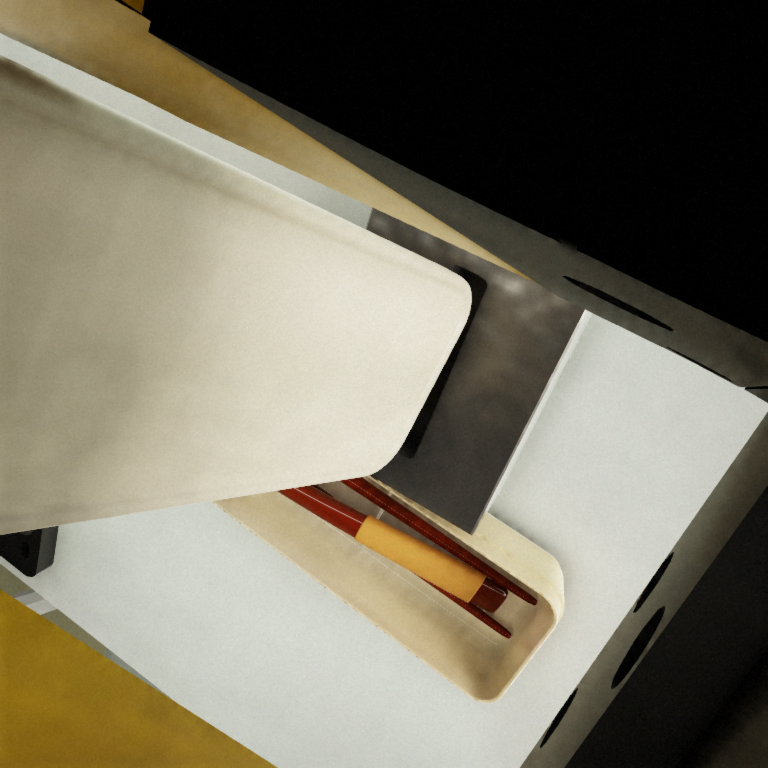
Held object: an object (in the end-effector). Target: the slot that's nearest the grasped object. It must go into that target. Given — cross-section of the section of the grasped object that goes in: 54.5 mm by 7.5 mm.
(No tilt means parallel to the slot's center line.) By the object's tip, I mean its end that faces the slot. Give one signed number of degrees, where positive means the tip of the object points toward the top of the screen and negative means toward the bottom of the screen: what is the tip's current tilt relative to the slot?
-17
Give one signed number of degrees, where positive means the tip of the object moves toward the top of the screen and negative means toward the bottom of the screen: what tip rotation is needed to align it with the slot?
17
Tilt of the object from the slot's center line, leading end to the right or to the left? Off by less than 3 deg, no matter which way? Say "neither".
right
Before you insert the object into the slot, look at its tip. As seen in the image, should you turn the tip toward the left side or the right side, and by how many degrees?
The left side, 7 degrees
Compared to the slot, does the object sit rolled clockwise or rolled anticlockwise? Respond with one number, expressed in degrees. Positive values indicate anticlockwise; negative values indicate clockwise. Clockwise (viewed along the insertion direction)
-1
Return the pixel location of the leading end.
(424, 379)
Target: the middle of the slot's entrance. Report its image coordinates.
(432, 368)
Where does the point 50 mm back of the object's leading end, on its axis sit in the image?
(301, 366)
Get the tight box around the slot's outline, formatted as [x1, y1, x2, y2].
[383, 263, 490, 461]
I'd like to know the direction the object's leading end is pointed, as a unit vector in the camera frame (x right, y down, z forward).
[0.52, 0.04, 0.85]
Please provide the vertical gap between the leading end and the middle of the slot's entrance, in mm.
9.9 mm
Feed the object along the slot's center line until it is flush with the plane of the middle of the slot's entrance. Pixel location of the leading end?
(438, 370)
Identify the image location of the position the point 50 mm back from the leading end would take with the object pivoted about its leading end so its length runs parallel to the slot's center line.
(326, 447)
